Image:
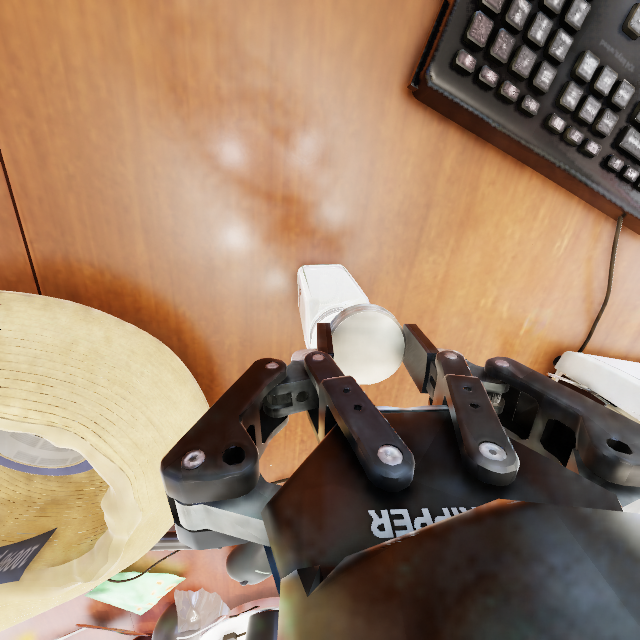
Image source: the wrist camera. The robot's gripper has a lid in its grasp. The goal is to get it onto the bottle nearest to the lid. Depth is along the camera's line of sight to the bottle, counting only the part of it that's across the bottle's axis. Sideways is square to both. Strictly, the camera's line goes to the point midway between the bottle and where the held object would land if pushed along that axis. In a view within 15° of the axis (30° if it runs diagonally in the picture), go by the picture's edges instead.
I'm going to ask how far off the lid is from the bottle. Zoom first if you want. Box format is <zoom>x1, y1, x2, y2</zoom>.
<zoom>270, 270, 450, 450</zoom>
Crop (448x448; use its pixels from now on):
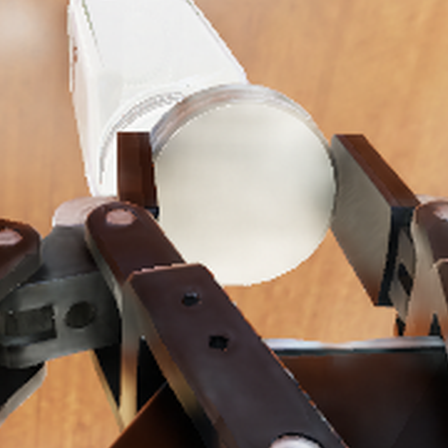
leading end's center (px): (232, 178)
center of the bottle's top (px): (187, 185)
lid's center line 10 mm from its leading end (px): (240, 192)
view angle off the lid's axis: 21°
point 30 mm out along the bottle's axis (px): (218, 259)
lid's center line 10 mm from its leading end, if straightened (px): (243, 200)
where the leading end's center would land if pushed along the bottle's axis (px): (226, 166)
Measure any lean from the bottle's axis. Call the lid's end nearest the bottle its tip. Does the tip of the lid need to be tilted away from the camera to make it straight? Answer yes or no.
no
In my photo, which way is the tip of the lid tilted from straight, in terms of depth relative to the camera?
Away from the camera
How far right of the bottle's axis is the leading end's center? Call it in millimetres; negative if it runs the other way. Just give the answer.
10
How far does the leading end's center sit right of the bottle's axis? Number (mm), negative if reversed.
10
